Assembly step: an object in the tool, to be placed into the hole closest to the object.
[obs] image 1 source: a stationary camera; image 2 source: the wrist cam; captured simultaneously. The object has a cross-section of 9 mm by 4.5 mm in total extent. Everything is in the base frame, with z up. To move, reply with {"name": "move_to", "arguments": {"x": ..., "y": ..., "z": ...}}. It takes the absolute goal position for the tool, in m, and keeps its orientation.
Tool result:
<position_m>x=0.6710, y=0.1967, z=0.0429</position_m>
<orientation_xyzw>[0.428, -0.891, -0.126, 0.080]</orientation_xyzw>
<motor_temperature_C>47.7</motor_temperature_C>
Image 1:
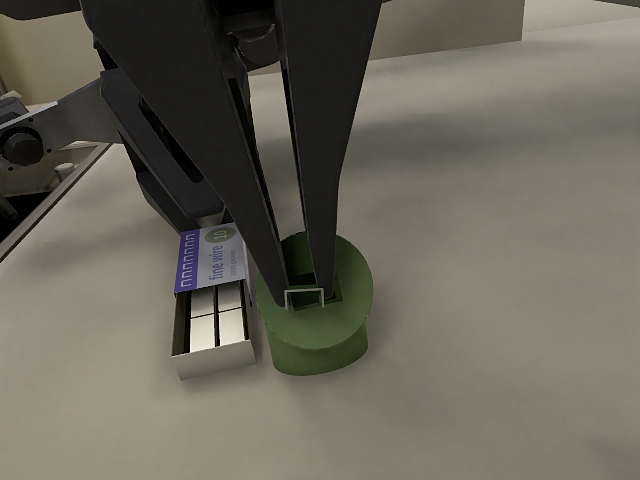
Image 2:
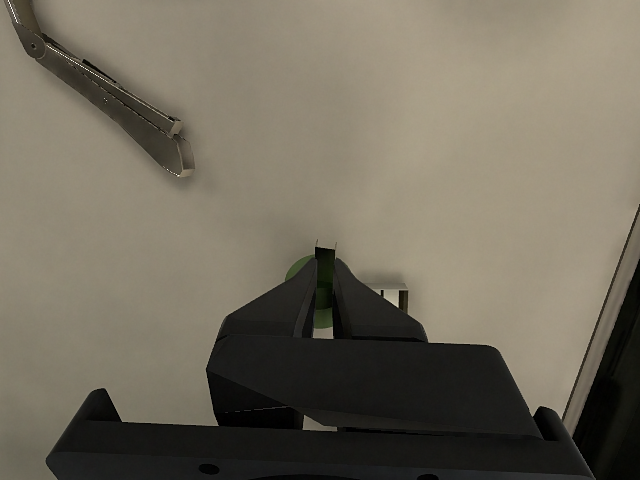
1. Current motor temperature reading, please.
47.7 C
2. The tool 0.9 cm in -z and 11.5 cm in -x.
{"name": "move_to", "arguments": {"x": 0.5560, "y": 0.1967, "z": 0.0339}}
